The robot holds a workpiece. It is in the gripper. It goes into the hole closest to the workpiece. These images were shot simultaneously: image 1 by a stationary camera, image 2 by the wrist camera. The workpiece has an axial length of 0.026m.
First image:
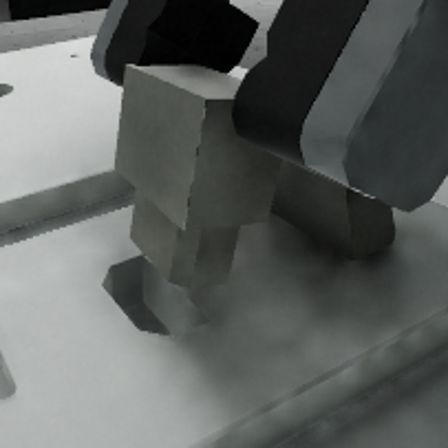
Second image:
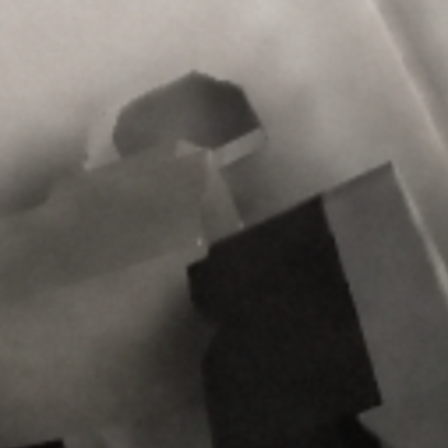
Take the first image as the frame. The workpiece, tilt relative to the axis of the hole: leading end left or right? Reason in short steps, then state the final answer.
Leading end at (172, 255)
20 mm back along its center line: (194, 125)
If it were straight, that would be at (174, 131)
The difference has a component of 20.2 px right
At about 7.79 px/mm, that's 20.2 / 7.79 = 2.6 mm
Its tail end leans asin(2.6 / 20) = 7° that way, so its leading end points left
=> Left
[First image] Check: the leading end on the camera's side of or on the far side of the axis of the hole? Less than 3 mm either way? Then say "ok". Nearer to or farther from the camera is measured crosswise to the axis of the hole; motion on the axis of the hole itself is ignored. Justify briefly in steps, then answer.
The first image: leading end at (172, 255), hole at (146, 294)
The second image: leading end at (133, 196), hole at (167, 138)
Let g be the gap along the axis, d the offset away from the first image's camera, and s the offset to the right in the first image
s ≈ 3.8 mm
In the first image it looks 5.7 mm out along the axis: 0.75 g + 0.66 d - 0.02 s = 5.7
In the second image it looks 1.1 mm across the axis (right is positive): 0.85 d + 0.53 s = 1.1
Solving: g = 8.6 mm, d = -1.1 mm
=> ok
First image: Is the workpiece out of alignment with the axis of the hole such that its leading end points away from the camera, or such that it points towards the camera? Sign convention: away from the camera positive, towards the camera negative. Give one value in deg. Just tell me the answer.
-8
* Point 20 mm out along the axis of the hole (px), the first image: (145, 185)
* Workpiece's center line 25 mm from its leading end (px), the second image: (91, 350)
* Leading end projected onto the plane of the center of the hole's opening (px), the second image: (153, 171)
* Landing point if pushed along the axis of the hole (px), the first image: (171, 300)
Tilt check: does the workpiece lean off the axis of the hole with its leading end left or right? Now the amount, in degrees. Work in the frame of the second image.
Left, 7°
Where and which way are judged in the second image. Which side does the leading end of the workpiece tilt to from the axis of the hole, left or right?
Left
